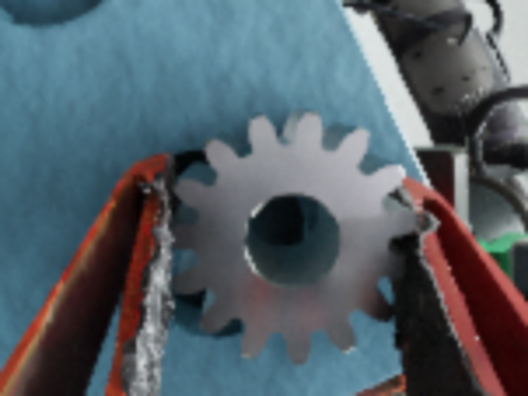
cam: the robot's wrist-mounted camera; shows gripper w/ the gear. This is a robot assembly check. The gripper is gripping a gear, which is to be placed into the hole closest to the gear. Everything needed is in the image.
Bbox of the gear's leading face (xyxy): [182, 110, 382, 307]
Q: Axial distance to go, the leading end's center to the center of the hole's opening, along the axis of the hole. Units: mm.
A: Hard to tell from this far: probably 0 to 11 mm. A closer look would help.
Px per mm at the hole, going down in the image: 4.4
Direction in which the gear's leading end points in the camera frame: [-0.01, -0.11, 0.99]
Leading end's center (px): (282, 210)
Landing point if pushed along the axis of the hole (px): (281, 207)
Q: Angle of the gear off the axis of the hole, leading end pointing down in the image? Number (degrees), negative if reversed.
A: 1
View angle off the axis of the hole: 18°
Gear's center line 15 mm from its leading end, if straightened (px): (284, 228)
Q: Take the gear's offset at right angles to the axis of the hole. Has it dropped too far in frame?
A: No
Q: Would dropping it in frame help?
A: Yes
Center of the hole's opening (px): (211, 245)
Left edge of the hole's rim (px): (114, 244)
